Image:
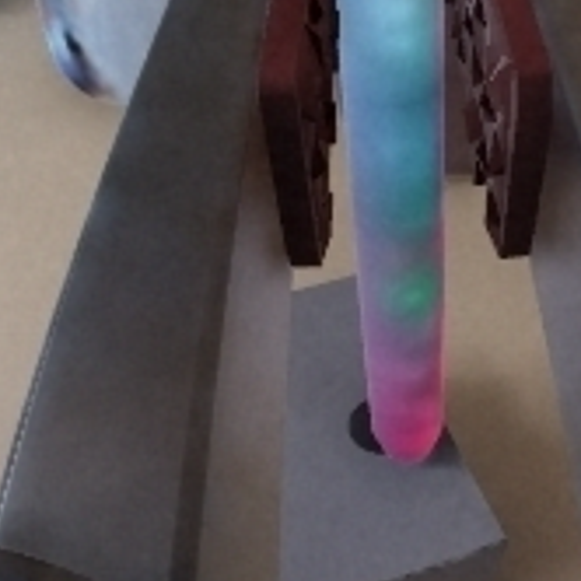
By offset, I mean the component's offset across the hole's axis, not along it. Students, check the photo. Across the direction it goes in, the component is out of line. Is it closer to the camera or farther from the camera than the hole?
Closer
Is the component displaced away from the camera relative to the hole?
No
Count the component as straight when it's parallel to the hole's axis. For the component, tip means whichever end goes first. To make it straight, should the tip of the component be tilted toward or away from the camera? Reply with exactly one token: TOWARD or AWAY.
AWAY
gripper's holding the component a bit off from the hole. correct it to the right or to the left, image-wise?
to the left
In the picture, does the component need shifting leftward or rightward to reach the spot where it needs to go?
It needs shifting leftward.
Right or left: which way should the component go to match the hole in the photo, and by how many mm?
Left, 3.9 mm
